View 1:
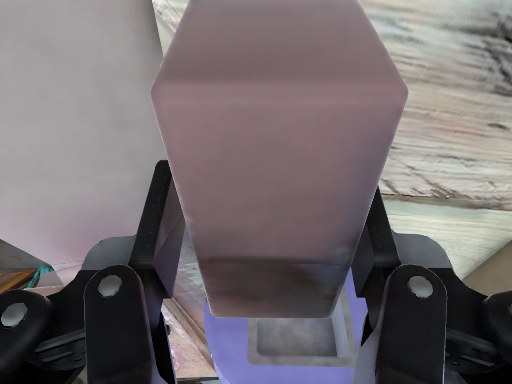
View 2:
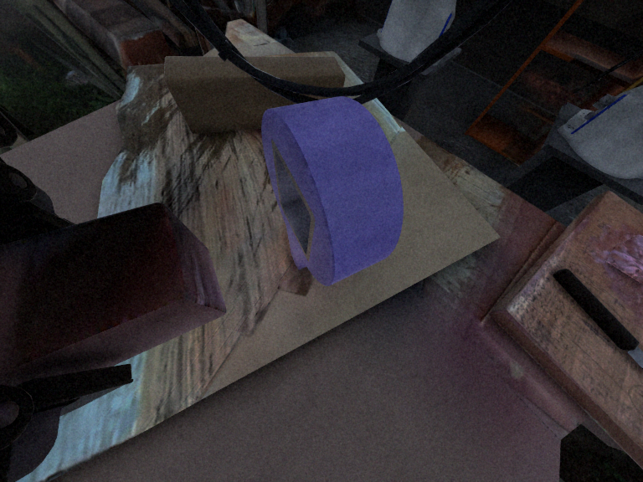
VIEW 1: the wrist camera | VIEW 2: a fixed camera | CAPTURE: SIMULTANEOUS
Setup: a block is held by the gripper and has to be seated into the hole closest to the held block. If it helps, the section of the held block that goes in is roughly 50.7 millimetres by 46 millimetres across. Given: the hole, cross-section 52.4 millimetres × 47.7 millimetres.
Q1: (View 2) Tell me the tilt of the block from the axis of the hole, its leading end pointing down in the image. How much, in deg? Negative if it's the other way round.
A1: 0
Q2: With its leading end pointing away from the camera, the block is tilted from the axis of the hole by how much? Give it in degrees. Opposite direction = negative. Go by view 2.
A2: 1
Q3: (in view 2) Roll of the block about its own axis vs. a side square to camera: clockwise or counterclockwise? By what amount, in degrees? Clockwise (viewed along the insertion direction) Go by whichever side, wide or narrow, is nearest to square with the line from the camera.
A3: counterclockwise, 27°
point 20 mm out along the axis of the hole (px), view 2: (261,219)
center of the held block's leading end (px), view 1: (270,261)
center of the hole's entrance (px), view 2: (292,208)
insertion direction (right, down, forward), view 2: [0.89, -0.36, 0.28]
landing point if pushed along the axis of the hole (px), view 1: (267,316)
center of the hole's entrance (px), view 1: (298,306)
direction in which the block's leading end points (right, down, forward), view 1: [0.01, 0.68, 0.73]
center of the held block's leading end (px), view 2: (201,264)
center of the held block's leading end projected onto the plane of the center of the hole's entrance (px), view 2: (304,226)
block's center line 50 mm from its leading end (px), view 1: (273,178)
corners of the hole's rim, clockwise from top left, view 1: (256,265), (334,265), (350,356), (255,356)
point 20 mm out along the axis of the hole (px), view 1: (302,289)
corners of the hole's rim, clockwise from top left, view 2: (274,148), (311,216), (306,255), (281,204)
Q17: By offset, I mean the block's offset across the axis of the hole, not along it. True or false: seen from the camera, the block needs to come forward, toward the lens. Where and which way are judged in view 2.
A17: False
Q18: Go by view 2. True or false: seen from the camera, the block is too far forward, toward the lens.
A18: True
